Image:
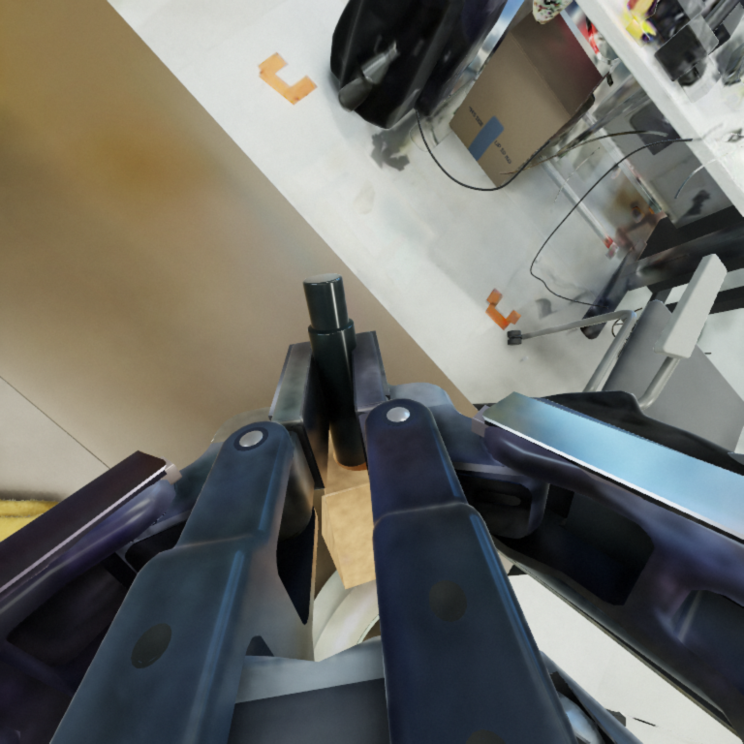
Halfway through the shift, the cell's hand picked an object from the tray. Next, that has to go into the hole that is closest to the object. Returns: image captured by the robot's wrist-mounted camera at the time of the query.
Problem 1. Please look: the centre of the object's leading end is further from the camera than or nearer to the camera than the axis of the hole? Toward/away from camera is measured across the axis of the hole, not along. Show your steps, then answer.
Leading end at [354, 453], hole at [360, 450]
Gap along the axis ≈ 0.9 mm
Pushed straight in, it lands at [354, 455]
Its miss has a component of 4.0 px nearer to the camera
Scale that way ≈ 2.11 px/mm
Offset = 4.0 / 2.11 = 1.9 mm
Answer: nearer
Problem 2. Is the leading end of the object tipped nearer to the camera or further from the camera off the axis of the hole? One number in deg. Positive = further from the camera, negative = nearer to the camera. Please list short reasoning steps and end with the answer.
Leading end at [354, 453]
50 mm back along its center line: [326, 303]
If it were straight, that would be at [332, 302]
The difference has a component of 0.7 px nearer to the camera
At about 1.13 px/mm, that's 0.7 / 1.13 = 0.6 mm
Its back end leans asin(0.6 / 50) = 1° that way, so its leading end points further from the camera
Answer: 1
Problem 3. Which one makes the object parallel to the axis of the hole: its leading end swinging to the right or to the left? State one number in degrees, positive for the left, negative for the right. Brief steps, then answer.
Leading end at [354, 453]
50 mm back along its center line: [326, 303]
If it were straight, that would be at [332, 302]
The difference has a component of 5.8 px to the left
At about 4.04 px/mm, that's 5.8 / 4.04 = 1.4 mm
Its back end leans asin(1.4 / 50) = 2° that way, so its leading end points to the right
Answer: 2
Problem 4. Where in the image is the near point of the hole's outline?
[363, 470]
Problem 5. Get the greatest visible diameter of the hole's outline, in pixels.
54
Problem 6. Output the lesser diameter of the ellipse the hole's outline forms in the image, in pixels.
37
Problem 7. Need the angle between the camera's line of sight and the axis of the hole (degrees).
48
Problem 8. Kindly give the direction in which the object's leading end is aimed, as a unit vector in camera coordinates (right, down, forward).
[0.11, 0.86, 0.49]
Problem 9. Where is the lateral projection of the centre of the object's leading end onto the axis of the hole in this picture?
[360, 448]
